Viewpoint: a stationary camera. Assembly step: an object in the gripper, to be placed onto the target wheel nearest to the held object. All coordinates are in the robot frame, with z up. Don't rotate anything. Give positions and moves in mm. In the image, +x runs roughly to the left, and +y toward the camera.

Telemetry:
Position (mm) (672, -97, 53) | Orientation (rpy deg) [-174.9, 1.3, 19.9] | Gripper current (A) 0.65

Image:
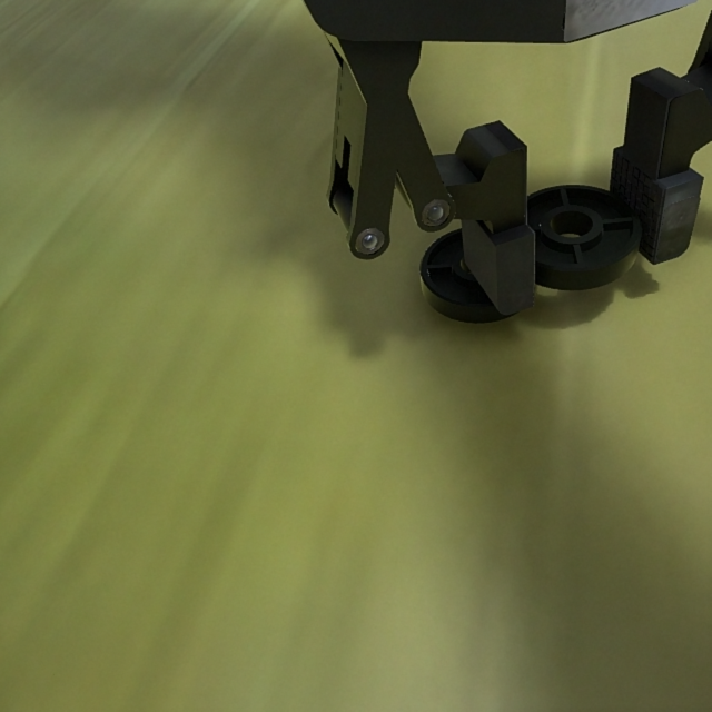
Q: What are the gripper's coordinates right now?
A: (672, -97, 53)
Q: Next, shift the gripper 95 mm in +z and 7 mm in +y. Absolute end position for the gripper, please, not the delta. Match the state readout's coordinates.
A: (672, -90, 148)
